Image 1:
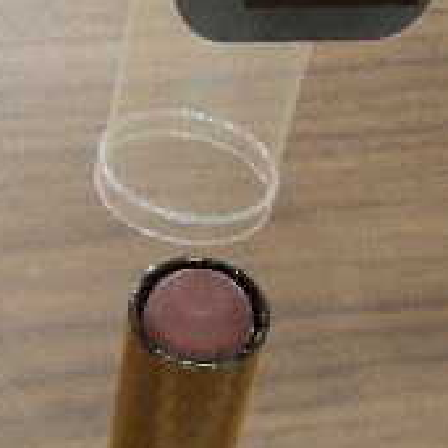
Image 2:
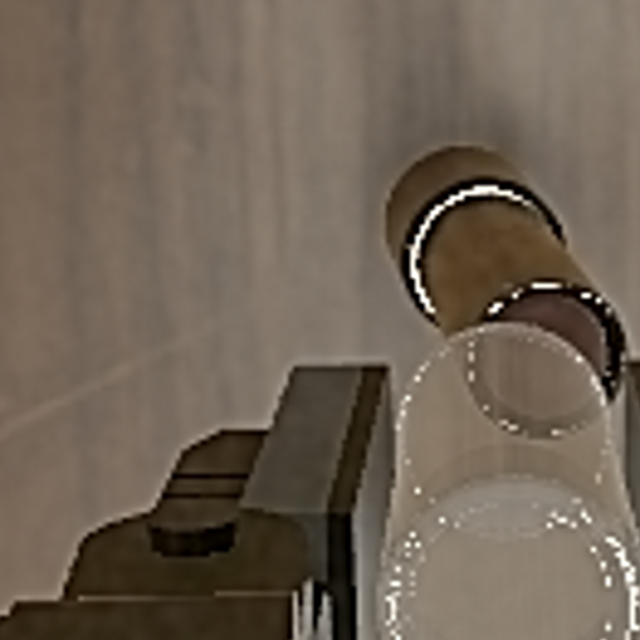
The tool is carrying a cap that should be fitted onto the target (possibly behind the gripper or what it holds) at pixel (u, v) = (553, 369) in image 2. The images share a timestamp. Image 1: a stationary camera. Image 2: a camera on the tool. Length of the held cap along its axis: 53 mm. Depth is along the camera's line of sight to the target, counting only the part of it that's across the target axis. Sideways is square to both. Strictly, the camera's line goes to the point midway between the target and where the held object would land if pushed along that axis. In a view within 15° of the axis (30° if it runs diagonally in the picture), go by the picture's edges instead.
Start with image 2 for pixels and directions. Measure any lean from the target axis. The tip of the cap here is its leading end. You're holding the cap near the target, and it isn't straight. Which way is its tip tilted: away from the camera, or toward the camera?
away
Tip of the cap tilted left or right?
Right
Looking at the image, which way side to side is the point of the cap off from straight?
Right
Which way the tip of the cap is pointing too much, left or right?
It points too much to the right.
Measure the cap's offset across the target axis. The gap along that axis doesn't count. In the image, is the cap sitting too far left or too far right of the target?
Left
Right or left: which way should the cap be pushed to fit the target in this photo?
It should be pushed to the right.
